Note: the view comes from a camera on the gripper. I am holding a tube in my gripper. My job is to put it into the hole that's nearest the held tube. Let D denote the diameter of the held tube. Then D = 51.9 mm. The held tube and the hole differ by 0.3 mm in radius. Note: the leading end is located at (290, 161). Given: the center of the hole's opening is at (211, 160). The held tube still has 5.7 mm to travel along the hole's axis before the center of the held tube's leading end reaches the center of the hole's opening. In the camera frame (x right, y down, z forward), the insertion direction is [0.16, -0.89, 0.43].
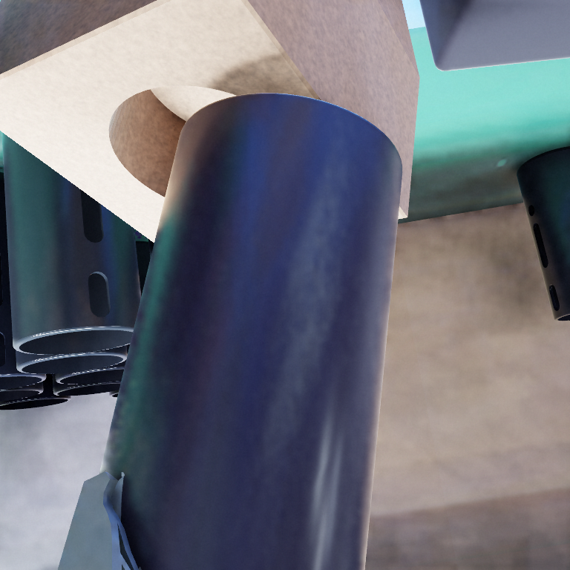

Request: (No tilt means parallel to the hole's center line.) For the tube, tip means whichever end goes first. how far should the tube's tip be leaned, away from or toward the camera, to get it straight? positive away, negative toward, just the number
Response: +5.1°
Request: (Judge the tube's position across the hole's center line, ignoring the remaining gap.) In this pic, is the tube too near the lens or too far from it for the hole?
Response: Too near
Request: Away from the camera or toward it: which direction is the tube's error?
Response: Toward the camera.
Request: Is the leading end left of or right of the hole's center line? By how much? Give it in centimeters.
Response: right, 1.88 cm
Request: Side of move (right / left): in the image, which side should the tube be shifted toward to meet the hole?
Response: Left
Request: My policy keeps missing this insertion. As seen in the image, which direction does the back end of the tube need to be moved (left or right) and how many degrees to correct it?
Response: Left, 1.5 degrees
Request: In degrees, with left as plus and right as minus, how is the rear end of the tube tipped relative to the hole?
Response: -1.5°
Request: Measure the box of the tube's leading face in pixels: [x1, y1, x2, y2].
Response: [180, 90, 402, 213]
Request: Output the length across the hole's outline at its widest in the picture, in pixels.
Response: 210 px
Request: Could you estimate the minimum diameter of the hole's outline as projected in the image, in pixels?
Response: 121 px
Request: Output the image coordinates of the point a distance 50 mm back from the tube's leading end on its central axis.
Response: (255, 369)
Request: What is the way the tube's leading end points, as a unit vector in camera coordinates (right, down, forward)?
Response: [0.15, -0.93, 0.34]
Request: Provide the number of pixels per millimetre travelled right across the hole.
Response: 4.0
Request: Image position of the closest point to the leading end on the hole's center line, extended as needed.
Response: (207, 178)
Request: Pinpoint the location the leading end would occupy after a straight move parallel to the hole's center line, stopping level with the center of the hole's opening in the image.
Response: (294, 142)
